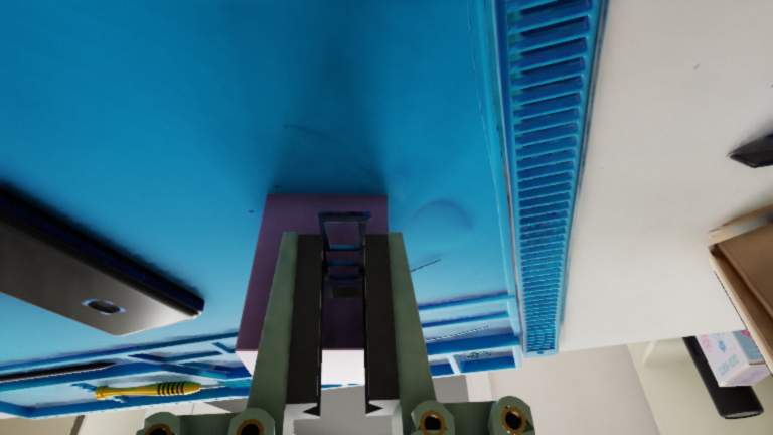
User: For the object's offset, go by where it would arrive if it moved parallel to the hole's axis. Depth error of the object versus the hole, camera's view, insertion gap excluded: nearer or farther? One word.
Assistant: farther

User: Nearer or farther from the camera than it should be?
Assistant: farther

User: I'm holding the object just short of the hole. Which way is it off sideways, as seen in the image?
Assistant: Left.

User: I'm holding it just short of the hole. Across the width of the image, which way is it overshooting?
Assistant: To the left.
